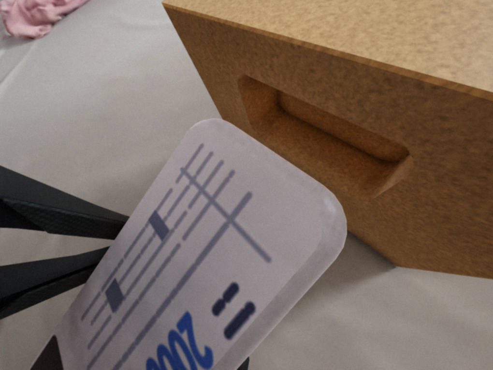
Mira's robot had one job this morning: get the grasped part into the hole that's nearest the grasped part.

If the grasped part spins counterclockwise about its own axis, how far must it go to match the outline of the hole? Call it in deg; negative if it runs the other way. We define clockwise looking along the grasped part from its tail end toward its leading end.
0

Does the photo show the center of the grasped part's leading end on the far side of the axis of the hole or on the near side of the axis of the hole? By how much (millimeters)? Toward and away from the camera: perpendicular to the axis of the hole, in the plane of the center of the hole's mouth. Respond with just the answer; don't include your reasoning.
Near side, 3.0 mm

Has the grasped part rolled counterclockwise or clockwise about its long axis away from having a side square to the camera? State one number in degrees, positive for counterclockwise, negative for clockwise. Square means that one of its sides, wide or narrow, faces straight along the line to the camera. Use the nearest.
22

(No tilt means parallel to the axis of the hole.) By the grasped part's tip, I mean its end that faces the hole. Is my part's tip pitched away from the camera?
No.

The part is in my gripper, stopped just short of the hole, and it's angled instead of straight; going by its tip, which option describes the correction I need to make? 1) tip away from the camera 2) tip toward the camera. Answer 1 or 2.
1
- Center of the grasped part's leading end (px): [279, 160]
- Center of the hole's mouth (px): [301, 140]
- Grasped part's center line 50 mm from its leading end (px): [207, 253]
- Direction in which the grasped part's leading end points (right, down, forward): [0.60, -0.79, -0.12]

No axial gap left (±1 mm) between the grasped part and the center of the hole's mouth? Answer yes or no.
No
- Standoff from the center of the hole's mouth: 14.0 mm
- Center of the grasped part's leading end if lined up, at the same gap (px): [279, 163]
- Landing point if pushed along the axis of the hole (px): [302, 135]
